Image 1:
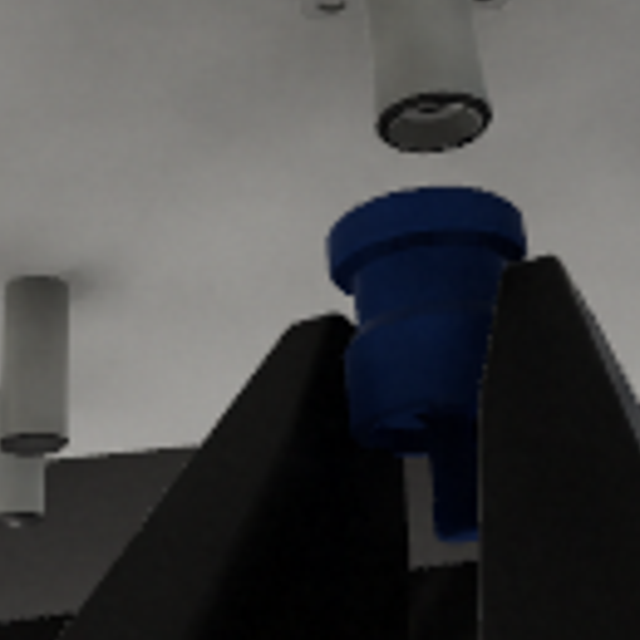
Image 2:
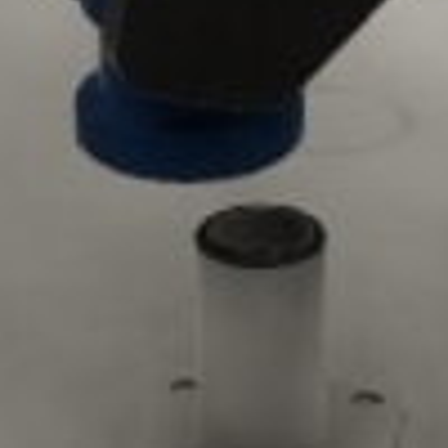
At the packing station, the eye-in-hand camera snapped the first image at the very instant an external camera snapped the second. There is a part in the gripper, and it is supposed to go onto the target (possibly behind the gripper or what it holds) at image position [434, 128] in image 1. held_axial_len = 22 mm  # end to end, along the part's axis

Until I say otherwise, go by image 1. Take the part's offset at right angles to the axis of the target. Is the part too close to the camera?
No.
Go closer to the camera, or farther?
Closer.
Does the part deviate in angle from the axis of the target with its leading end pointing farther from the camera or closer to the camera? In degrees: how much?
farther, 0.2°
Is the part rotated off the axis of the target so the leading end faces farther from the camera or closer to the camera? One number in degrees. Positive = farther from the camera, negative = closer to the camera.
0.2
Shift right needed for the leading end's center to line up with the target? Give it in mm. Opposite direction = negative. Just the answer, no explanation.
2
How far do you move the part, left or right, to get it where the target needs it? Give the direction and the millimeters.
2 mm right
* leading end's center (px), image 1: (423, 227)
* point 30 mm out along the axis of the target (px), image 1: (493, 557)
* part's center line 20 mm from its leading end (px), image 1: (458, 503)
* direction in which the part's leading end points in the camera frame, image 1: [-0.10, -0.88, 0.46]
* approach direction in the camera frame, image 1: [-0.11, -0.88, 0.46]
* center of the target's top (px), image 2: (260, 230)
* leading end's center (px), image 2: (190, 138)
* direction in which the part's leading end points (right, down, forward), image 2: [-0.01, 0.93, 0.37]
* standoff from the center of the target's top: 6 mm
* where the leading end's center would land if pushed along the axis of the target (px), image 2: (191, 217)
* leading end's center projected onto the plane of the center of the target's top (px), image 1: (415, 158)
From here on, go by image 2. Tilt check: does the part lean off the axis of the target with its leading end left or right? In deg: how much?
left, 0.2°
